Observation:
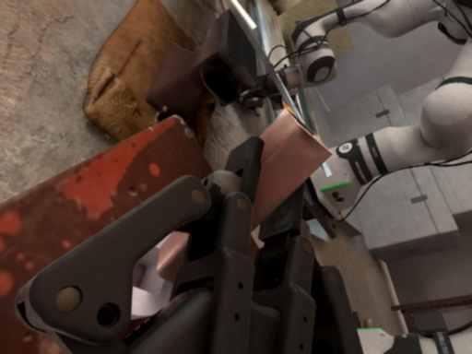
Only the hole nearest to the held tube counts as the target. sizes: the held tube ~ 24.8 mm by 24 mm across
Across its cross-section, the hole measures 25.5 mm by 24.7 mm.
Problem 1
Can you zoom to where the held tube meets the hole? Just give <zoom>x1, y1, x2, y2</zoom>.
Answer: <zoom>50, 180, 220, 350</zoom>
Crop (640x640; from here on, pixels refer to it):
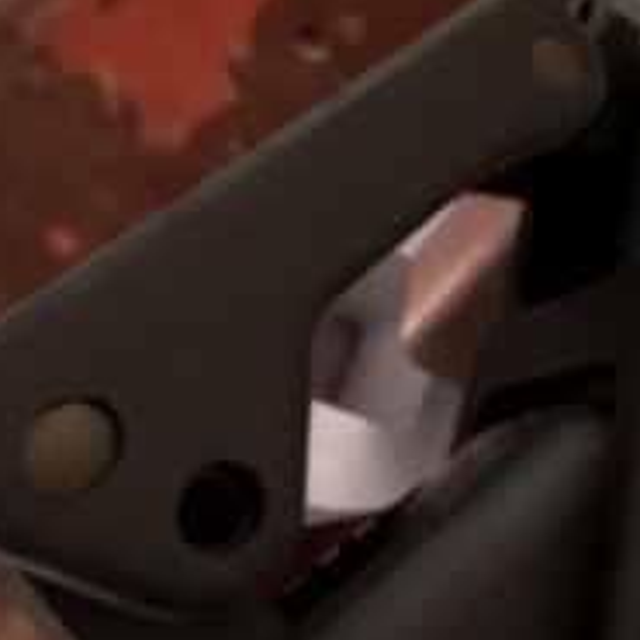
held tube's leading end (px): x=473, y=328
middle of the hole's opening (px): x=367, y=326
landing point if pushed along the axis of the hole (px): x=446, y=339

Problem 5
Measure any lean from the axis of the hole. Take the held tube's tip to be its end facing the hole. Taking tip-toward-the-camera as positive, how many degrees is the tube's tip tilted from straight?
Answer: 20 degrees

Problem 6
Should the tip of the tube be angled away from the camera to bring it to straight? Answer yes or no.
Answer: yes

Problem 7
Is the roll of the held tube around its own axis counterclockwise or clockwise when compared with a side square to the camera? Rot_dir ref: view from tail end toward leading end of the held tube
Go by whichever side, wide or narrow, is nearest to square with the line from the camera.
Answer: counterclockwise

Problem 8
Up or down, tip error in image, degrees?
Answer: Down 19°

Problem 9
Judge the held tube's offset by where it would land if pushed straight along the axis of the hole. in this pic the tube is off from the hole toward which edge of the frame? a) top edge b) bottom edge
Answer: b

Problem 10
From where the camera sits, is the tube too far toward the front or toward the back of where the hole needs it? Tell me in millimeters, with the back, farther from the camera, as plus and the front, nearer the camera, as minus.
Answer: +12 mm

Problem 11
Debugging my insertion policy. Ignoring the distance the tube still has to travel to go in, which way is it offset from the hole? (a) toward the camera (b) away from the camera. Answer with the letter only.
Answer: b

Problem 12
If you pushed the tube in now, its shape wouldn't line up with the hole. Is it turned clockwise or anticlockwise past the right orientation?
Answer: It's turned clockwise past it.

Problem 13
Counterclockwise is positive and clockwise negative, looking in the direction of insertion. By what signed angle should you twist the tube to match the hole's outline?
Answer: +2°
